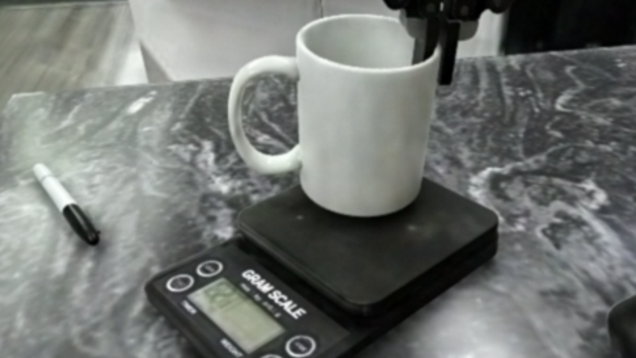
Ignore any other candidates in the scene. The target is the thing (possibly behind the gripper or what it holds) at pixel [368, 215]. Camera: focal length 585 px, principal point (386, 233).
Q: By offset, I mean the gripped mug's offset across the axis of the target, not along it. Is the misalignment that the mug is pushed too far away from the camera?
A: Yes
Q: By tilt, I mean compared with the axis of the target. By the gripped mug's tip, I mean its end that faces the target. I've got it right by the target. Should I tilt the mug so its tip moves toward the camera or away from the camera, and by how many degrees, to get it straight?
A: Tip toward the camera, 5°
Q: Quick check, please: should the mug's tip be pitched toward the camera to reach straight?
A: Yes
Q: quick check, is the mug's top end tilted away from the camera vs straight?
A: no
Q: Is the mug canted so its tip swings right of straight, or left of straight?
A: Left
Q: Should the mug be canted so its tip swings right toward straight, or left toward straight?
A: Right
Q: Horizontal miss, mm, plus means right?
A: -4.6 mm
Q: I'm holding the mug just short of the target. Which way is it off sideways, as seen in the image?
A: Left.
